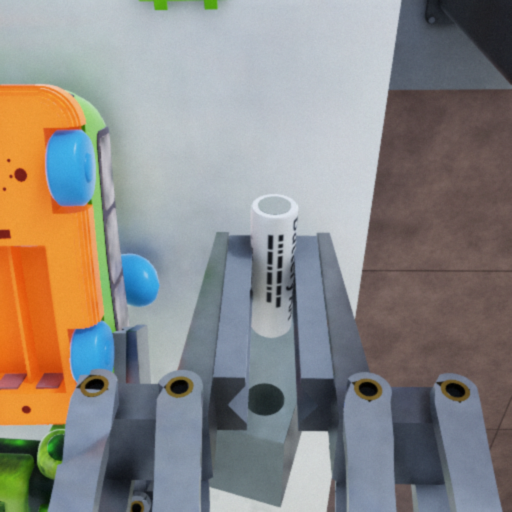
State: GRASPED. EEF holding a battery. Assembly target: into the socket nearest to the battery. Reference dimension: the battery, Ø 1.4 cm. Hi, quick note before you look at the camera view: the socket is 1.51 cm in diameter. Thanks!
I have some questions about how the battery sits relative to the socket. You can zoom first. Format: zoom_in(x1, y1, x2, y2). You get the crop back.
zoom_in(90, 190, 370, 470)
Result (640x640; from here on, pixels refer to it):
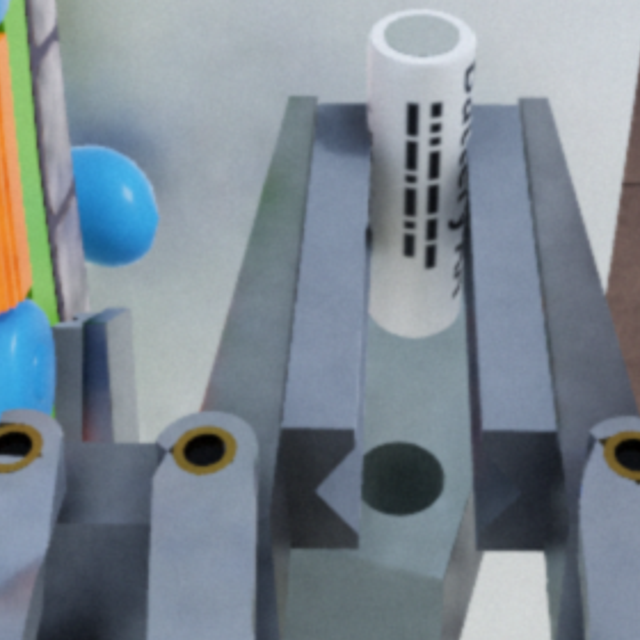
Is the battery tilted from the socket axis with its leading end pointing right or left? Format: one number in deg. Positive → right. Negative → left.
0
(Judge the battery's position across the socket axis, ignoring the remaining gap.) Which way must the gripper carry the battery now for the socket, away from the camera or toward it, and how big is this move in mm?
Toward the camera, 4.8 mm.
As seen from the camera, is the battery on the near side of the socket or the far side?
far
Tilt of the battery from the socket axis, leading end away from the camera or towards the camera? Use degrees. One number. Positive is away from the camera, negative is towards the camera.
0
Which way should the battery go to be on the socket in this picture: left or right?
left
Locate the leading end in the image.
(413, 312)
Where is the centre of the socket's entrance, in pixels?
(399, 477)
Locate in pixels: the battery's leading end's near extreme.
(413, 344)
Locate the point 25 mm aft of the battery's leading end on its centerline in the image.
(417, 185)
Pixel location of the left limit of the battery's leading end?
(369, 311)
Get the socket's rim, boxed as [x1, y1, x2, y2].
[354, 442, 444, 515]
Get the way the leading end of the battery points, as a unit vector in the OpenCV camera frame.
[-0.01, 0.79, 0.61]
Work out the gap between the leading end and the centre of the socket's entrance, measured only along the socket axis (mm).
33.9
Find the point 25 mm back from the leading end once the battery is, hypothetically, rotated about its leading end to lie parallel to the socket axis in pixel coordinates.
(416, 186)
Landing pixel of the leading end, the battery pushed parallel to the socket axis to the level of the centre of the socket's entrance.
(409, 455)
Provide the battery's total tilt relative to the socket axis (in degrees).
0
